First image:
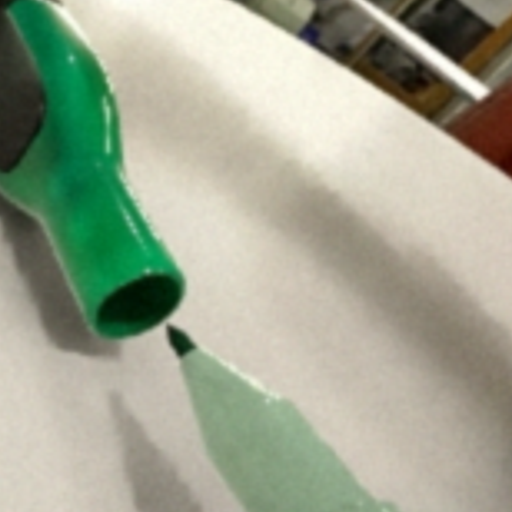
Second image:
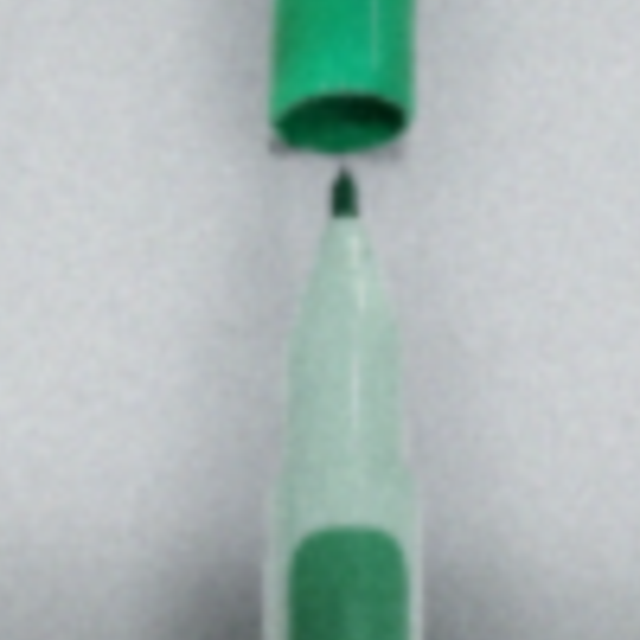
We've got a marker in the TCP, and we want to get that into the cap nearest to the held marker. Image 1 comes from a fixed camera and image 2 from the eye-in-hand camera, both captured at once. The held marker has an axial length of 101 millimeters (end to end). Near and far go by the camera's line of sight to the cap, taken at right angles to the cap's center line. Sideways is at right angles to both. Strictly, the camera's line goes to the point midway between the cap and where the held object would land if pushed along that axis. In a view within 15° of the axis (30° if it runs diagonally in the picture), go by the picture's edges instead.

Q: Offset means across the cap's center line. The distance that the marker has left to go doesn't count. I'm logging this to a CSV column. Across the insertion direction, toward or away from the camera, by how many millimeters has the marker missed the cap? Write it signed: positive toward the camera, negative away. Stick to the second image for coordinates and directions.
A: 1.9
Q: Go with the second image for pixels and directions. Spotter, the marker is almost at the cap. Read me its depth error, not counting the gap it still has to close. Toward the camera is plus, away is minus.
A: +1.9 mm
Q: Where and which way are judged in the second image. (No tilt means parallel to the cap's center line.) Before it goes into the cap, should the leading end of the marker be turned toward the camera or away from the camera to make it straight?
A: toward
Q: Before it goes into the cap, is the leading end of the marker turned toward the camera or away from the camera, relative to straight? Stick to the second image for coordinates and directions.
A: away
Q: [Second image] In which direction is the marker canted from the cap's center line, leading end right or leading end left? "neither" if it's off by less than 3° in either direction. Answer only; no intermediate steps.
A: neither
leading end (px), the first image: (165, 323)
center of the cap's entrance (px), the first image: (138, 306)
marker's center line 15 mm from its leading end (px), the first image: (257, 442)
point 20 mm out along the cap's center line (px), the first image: (232, 482)
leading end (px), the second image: (343, 163)
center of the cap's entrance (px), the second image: (341, 122)
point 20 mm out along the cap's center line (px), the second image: (338, 397)
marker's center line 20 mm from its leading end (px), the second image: (343, 423)
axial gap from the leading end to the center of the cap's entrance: 3.8 mm
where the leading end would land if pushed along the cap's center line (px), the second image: (344, 110)
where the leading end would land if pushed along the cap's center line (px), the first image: (149, 293)
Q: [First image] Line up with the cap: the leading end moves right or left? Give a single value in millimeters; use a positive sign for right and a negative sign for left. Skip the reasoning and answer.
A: -1.5
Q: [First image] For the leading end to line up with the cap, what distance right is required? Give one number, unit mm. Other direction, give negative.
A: -1.5
